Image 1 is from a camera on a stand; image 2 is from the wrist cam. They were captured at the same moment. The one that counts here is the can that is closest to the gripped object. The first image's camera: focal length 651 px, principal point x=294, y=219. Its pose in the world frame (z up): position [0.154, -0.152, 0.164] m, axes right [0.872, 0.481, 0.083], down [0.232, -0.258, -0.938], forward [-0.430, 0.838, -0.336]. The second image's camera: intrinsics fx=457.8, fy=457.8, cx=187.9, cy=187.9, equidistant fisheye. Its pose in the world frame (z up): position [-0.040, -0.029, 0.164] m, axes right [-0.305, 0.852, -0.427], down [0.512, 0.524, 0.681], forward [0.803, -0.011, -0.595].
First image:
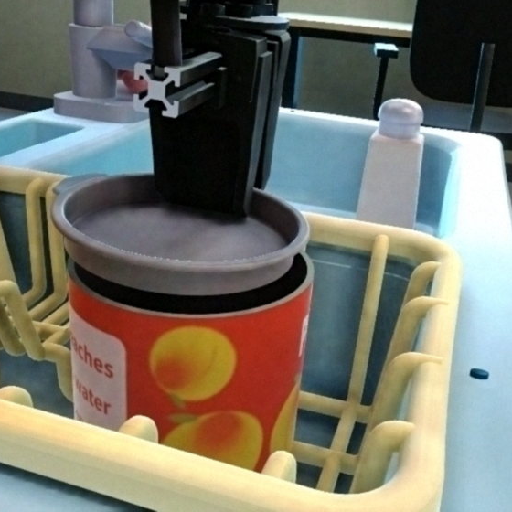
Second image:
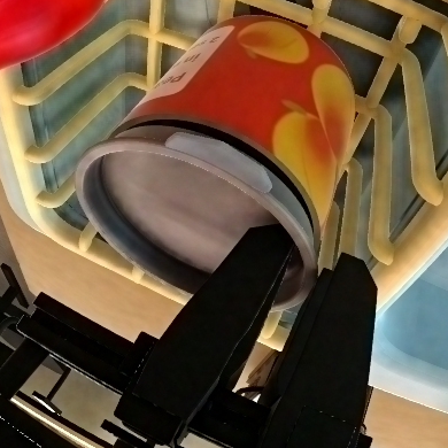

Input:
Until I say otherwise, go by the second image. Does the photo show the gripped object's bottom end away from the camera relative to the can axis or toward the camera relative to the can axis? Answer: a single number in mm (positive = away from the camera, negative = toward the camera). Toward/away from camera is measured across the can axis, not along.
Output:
-3.8

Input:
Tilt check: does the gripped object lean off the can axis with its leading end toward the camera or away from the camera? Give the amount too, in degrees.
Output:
toward, 4°

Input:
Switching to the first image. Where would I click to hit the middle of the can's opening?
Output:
x=194, y=260

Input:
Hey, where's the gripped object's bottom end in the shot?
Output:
x=182, y=242

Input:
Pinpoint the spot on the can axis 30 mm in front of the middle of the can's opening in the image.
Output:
x=198, y=149

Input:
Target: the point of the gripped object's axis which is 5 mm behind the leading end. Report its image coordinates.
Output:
x=184, y=224

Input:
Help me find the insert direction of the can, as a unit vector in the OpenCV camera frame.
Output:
[-0.08, 0.94, 0.34]

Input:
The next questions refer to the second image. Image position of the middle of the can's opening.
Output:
x=203, y=210

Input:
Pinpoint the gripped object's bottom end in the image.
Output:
x=201, y=215

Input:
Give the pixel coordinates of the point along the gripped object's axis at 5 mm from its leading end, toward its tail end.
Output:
x=192, y=230

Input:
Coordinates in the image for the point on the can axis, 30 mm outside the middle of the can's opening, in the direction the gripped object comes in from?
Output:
x=150, y=302

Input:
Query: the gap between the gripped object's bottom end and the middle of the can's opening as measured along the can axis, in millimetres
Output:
4.2 mm

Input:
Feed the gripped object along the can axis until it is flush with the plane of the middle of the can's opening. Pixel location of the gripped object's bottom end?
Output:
x=207, y=203

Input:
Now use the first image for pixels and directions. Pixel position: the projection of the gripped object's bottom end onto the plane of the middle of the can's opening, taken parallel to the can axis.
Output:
x=182, y=257

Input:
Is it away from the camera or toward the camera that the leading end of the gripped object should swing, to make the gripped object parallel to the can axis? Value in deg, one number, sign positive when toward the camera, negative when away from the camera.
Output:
1
